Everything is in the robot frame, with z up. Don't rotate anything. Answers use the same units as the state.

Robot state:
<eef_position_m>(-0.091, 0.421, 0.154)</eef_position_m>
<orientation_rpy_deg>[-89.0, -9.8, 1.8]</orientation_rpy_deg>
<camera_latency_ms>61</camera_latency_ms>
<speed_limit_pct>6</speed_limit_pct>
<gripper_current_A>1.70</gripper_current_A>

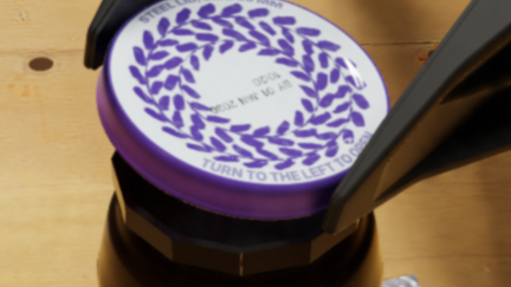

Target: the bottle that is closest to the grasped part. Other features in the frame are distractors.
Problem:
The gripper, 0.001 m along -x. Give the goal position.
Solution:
(-0.092, 0.421, 0.154)
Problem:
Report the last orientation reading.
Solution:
[-89.0, -9.8, 1.8]
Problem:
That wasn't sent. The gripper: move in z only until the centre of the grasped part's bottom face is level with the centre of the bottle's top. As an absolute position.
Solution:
(-0.091, 0.421, 0.139)
